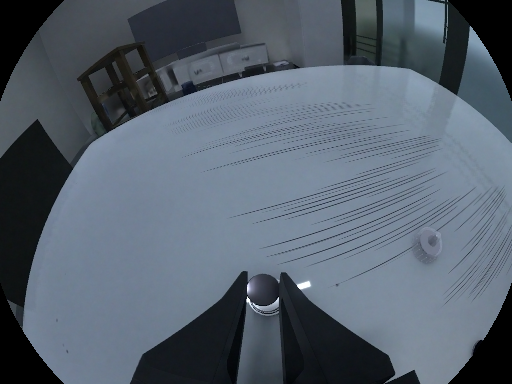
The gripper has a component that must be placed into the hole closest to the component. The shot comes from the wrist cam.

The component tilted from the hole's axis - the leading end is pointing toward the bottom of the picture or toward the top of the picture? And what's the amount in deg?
Unclear from this view: somewhere between 13° up and 34° down. I'd look again from closer, or from another side.

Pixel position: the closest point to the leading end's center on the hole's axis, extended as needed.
(262, 290)

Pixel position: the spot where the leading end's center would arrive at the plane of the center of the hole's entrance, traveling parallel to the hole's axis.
(267, 295)

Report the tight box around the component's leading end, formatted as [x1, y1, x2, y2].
[246, 274, 279, 306]

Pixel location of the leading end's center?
(263, 290)

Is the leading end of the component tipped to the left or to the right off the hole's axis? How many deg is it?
Unclear from this view: probably between 33° left and 14° right. A closer look or another angle would help.

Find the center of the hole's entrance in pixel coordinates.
(267, 295)

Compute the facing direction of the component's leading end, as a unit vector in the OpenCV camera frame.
[0.00, 0.64, 0.77]

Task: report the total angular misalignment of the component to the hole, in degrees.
10°
